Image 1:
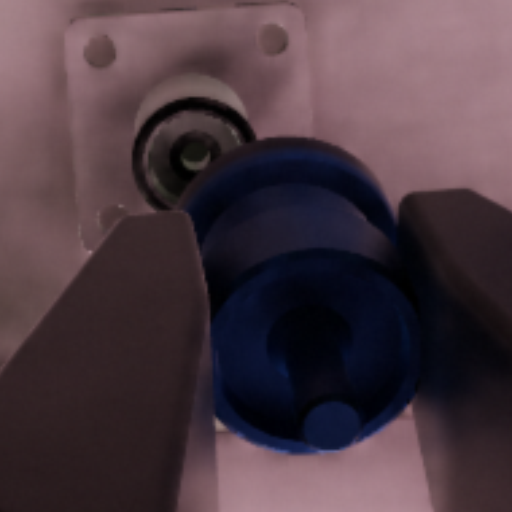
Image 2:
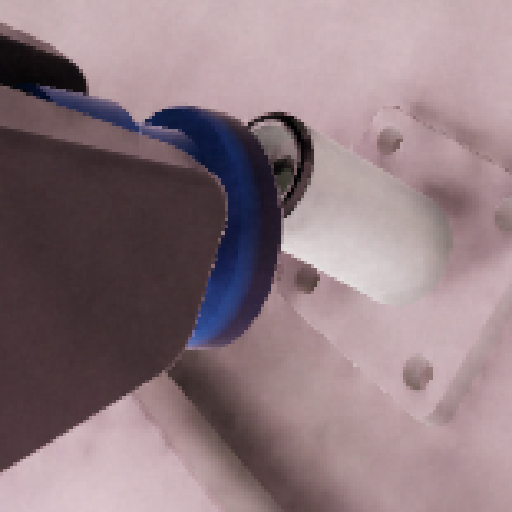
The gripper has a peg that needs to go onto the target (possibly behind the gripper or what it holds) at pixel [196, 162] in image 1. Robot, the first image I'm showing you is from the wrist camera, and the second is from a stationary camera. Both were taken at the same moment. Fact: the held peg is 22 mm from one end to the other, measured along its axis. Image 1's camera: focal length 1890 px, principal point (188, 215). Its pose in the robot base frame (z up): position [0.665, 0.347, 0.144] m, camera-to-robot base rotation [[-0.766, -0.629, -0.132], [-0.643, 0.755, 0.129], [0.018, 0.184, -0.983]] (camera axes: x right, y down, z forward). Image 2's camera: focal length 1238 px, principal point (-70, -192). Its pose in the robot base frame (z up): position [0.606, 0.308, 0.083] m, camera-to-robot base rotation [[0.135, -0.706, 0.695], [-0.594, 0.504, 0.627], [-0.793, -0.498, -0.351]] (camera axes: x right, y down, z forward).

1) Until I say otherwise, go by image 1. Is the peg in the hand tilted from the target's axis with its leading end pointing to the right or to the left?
Left

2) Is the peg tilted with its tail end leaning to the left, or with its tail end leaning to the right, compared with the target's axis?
Right
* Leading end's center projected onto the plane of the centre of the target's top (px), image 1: (275, 222)
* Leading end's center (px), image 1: (281, 238)
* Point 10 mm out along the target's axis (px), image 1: (200, 188)
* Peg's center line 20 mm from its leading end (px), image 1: (325, 404)
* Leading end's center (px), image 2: (209, 227)
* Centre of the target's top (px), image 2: (259, 167)
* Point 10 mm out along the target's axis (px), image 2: (153, 107)

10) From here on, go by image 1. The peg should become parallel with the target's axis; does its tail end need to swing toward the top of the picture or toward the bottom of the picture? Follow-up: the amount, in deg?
Up, 15°

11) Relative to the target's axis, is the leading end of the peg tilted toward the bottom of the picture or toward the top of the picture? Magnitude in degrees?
Up, 15°
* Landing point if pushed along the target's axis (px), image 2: (268, 258)

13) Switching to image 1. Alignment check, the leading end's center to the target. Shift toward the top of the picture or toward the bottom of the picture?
Up

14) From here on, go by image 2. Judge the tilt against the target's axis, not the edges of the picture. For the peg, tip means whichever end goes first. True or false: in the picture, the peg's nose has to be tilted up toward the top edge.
False
